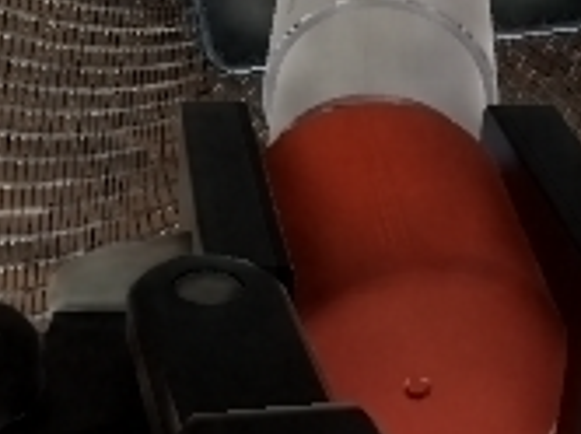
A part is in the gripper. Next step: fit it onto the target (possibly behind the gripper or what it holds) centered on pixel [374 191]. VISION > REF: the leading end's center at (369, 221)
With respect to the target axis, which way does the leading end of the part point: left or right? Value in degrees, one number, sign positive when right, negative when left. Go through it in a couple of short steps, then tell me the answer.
Leading end at (369, 221)
20 mm back along its center line: (405, 346)
If it were straight, that would be at (364, 348)
The difference has a component of 41.4 px right
At about 11.77 px/mm, that's 41.4 / 11.77 = 3.5 mm
Its tail end leans asin(3.5 / 20) = 10° that way, so its leading end points left
Final answer: -10
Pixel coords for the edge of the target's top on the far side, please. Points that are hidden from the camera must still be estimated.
(370, 285)
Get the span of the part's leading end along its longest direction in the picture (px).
276 px
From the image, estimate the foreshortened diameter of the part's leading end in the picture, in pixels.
230 px
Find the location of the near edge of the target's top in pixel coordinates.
(378, 92)
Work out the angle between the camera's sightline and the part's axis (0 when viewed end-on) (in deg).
34 degrees
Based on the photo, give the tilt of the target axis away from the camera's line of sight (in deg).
32 degrees
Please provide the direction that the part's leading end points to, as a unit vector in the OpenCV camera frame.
[0.02, -0.39, 0.92]
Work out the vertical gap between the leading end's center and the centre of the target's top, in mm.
7.8 mm
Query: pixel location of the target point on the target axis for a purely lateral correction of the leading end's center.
(373, 234)
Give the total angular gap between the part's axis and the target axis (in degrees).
10 degrees
